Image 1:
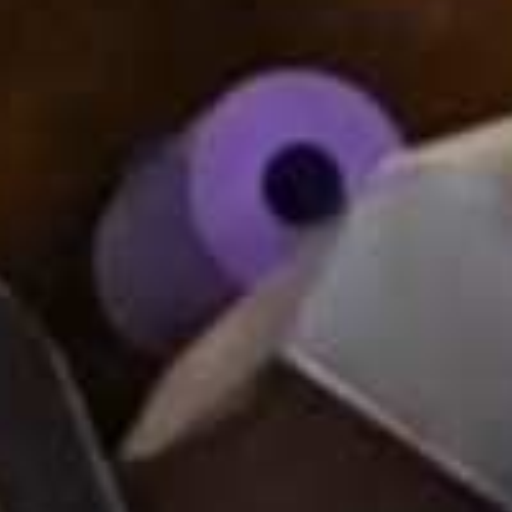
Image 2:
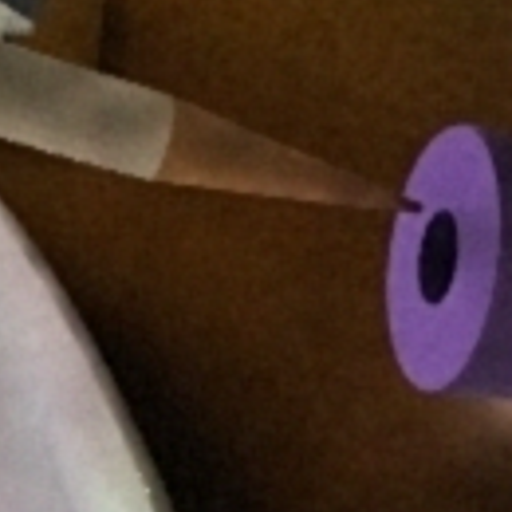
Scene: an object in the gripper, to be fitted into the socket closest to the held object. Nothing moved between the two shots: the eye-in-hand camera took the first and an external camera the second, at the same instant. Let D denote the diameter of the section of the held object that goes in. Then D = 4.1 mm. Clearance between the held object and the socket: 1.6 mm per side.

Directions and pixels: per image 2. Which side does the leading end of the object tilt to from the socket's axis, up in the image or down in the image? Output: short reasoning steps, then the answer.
Leading end at [420, 208]
20 mm back along its center line: [170, 140]
If it were straight, that would be at [159, 159]
The difference has a component of 20.0 px up in the image
At about 14.87 px/mm, that's 20.0 / 14.87 = 1.3 mm
Its rear end leans asin(1.3 / 20) = 4° that way, so its leading end points down in the image
Final answer: Down
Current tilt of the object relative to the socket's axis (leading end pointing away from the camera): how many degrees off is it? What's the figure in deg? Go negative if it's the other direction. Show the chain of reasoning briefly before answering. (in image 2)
If it were straight, the object would be seen about 68° from end-on
It's seen about 61° from end-on
Its rear end leans 68 - 61 = 7° towards the camera, so its leading end points away from the camera
Final answer: 7
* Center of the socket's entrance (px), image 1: [302, 184]
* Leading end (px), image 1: [335, 210]
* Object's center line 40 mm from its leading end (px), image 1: [489, 171]
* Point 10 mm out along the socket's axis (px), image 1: [338, 159]
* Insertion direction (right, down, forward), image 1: [-0.34, 0.38, 0.86]
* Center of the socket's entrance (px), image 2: [437, 257]
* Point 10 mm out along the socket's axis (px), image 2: [312, 237]
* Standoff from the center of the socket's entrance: 1.8 mm
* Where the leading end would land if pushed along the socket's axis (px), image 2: [442, 212]
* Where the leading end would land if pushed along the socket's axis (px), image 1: [329, 214]
